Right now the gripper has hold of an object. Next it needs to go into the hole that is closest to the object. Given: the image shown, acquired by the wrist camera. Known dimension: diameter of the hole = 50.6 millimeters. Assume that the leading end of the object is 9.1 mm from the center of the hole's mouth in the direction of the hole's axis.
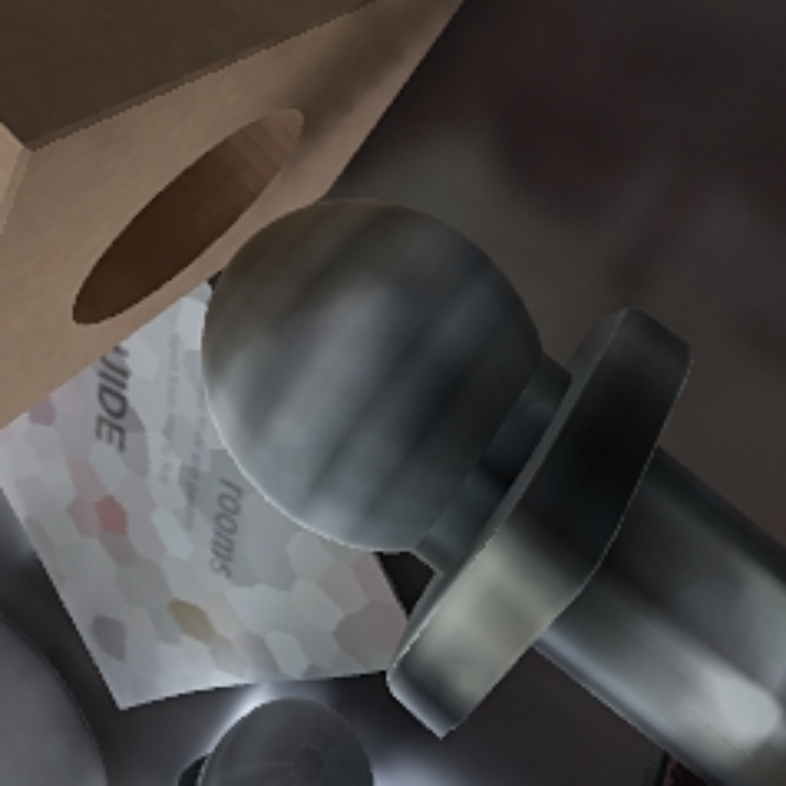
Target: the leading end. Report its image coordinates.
[241, 257]
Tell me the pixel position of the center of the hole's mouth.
[197, 216]
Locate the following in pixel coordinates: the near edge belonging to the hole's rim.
[166, 185]
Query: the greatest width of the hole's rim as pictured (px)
307
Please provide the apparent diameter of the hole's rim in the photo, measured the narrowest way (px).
74
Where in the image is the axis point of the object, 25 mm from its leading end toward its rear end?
[347, 342]
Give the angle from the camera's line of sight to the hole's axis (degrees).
76
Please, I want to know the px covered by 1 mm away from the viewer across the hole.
1.4
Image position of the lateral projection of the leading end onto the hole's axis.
[233, 252]
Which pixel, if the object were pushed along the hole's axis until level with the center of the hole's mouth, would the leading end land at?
[207, 223]
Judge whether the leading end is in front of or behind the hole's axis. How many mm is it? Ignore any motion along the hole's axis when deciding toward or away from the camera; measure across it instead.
Can't tell exactly from this view: probably between 7.0 mm behind and 17.0 mm behind. I'd look again from closer, or from another side.
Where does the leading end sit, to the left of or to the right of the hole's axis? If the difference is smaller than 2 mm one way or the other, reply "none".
none
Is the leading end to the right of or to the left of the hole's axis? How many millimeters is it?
0.4 mm right
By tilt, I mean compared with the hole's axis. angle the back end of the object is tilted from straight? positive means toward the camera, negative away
+7°
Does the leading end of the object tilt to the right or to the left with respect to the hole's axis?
Left
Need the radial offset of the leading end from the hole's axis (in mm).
9.1
